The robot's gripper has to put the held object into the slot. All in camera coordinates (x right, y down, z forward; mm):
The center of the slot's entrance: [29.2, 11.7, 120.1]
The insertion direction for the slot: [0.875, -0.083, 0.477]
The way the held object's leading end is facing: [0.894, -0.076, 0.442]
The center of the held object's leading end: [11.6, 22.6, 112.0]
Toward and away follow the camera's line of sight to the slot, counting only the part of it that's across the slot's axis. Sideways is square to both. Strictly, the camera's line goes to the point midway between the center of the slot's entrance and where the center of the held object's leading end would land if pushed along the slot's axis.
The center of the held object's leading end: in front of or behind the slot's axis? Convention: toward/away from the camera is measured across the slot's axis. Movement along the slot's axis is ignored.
Behind
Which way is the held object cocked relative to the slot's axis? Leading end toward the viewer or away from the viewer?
Toward
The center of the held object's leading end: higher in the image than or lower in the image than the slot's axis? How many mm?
8.6 mm lower
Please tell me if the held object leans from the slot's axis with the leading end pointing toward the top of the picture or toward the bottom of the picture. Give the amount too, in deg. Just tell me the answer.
1 degree down
